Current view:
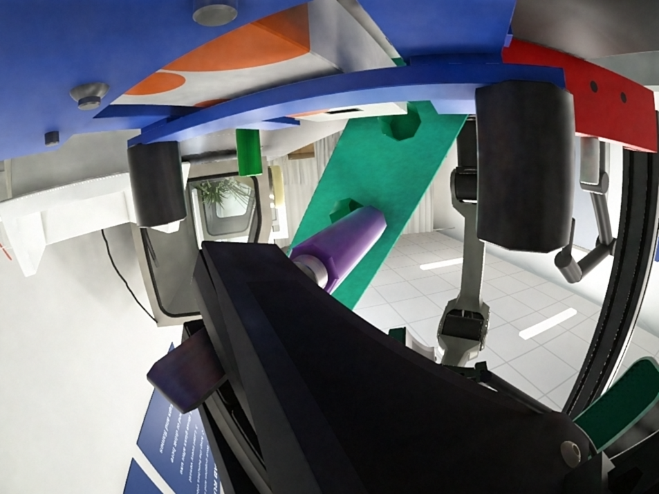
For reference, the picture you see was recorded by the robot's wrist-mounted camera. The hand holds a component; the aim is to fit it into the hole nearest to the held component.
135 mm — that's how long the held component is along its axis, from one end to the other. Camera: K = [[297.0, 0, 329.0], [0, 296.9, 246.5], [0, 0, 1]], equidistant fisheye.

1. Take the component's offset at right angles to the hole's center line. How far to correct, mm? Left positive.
13.3 mm

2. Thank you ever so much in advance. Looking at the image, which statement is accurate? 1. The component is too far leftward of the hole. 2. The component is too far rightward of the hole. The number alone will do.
2
